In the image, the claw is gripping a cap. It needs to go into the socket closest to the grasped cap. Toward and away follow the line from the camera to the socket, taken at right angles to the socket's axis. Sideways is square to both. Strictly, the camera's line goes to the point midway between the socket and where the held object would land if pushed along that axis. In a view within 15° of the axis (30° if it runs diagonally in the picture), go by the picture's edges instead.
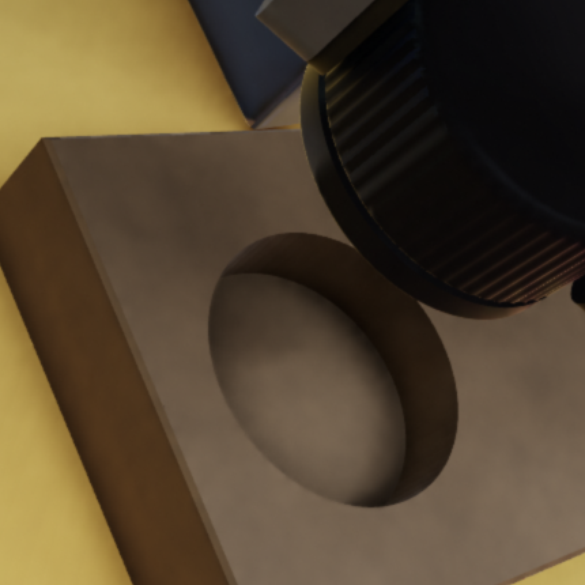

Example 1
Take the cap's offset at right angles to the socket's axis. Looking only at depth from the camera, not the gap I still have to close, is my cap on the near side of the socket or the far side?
It's on the near side.

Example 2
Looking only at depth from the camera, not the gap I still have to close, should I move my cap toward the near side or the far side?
Toward the far side.

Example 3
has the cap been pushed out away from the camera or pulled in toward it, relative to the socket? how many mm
pulled in toward the camera, 2 mm

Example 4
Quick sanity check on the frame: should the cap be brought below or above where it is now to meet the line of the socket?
Below

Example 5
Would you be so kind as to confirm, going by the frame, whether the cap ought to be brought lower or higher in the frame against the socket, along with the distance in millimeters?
Lower, 10 mm

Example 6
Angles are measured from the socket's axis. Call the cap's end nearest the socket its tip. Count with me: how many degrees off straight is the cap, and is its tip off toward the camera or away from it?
3.3 degrees, away from the camera.
